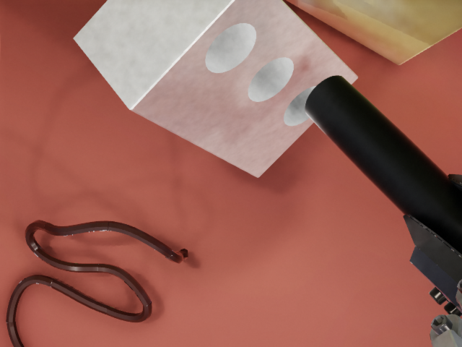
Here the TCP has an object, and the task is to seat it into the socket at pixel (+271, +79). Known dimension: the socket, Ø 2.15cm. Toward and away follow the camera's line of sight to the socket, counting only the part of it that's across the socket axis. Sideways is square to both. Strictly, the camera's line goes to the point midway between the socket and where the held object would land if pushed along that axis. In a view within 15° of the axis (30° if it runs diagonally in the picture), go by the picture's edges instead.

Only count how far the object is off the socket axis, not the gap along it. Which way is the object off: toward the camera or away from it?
Away from the camera, 6 mm.

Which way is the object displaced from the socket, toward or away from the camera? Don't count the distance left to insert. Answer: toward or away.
away

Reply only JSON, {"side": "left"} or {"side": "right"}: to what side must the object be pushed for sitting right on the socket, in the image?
{"side": "left"}

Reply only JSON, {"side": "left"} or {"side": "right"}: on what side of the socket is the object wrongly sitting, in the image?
{"side": "right"}

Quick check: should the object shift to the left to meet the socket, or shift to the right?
It should shift to the left.
